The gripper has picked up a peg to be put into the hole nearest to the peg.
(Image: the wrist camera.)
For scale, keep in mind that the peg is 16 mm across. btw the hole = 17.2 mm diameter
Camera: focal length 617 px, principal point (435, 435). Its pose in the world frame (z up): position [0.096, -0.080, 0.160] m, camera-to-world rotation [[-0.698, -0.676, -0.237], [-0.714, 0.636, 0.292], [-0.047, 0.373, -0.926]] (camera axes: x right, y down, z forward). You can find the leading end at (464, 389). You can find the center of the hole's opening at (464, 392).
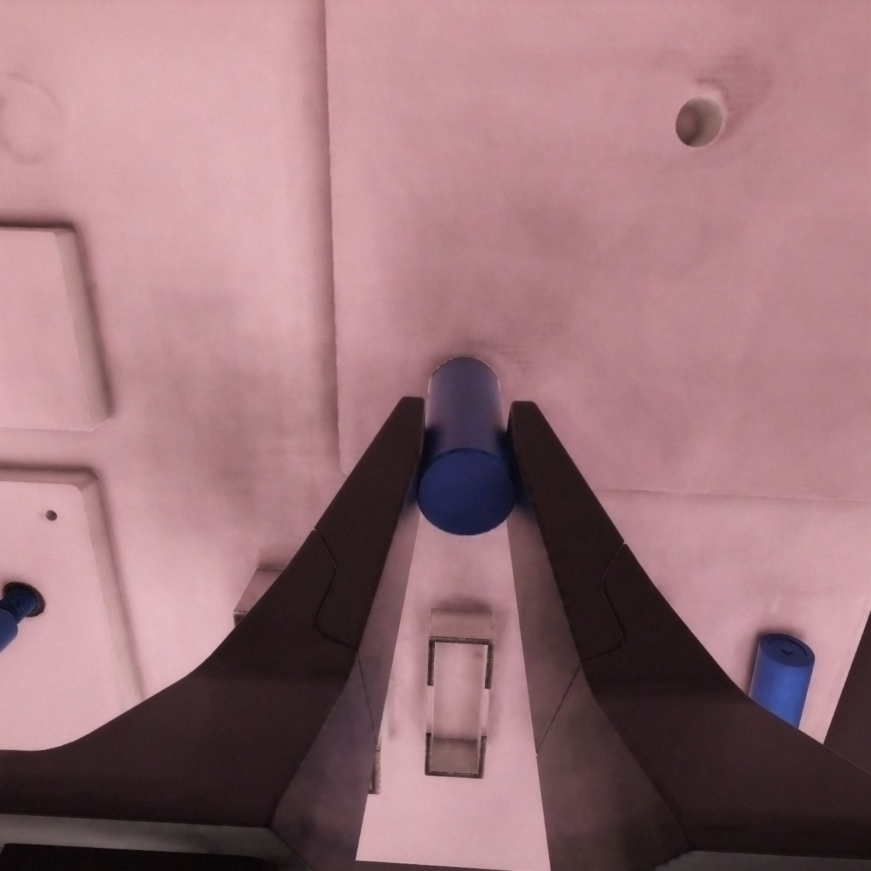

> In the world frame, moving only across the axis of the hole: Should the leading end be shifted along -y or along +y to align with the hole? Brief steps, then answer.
Move right ≈ 0.0 mm, along [-0.69, -0.72, 0.00]
Move farther from the camera ≈ 1.8 mm, along [-0.72, 0.69, 0.00]
y: 0.0 × -0.72 + 1.8 × 0.69 = 1.2 mm
=> +y
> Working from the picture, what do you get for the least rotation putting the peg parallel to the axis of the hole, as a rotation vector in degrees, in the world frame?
[1, 2, 0]
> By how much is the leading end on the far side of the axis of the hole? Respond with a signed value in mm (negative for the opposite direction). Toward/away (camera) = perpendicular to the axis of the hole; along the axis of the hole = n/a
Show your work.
Leading end at (464, 389), hole at (464, 392)
Gap along the axis ≈ 3.3 mm
Pushed straight in, it lands at (464, 385)
Its miss has a component of 7.2 px closer to the camera
Scale that way ≈ 4.02 px/mm
Offset = 7.2 / 4.02 = 1.8 mm
=> -1.8
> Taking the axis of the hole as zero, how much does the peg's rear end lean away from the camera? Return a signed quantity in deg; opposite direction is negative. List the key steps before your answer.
Leading end at (464, 389)
50 mm back along its center line: (466, 494)
If it were straight, that would be at (463, 486)
The difference has a component of 7.9 px farther from the camera
At about 5.67 px/mm, that's 7.9 / 5.67 = 1.4 mm
Its rear end leans asin(1.4 / 50) = 2° that way, so its leading end points closer to the camera
=> 2
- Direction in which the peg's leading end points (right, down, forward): [0.04, -0.40, 0.92]
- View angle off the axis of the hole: 18°
